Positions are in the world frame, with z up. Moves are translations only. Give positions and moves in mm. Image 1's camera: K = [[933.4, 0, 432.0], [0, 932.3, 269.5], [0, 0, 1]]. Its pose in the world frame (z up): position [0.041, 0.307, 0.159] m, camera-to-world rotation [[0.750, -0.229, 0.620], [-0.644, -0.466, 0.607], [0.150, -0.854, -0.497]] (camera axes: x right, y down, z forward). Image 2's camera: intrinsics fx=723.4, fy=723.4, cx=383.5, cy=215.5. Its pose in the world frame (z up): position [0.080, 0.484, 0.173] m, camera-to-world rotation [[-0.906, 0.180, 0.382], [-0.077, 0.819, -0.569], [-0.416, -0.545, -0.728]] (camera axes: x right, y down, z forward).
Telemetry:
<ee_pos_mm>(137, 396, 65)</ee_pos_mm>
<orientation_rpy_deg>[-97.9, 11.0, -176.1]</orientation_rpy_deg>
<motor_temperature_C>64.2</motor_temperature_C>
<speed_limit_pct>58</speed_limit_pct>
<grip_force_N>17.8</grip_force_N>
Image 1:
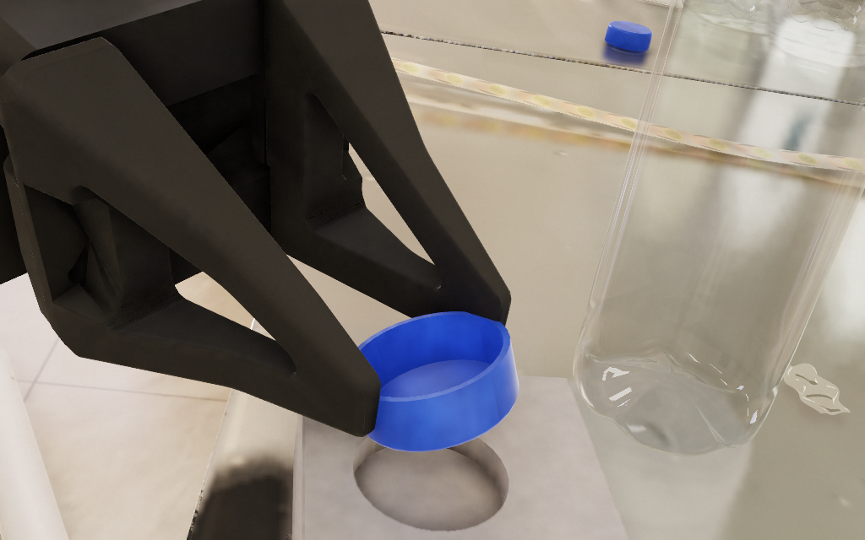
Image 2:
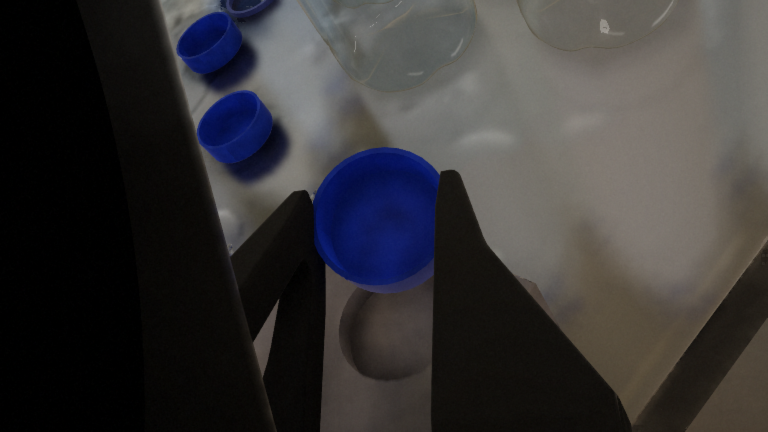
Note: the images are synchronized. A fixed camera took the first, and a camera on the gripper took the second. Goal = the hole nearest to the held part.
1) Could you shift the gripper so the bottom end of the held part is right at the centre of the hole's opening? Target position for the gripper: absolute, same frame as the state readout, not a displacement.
(147, 403, 39)

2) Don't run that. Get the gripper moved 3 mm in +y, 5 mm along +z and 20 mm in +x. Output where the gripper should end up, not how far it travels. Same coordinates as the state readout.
(157, 399, 70)

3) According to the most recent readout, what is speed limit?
58%
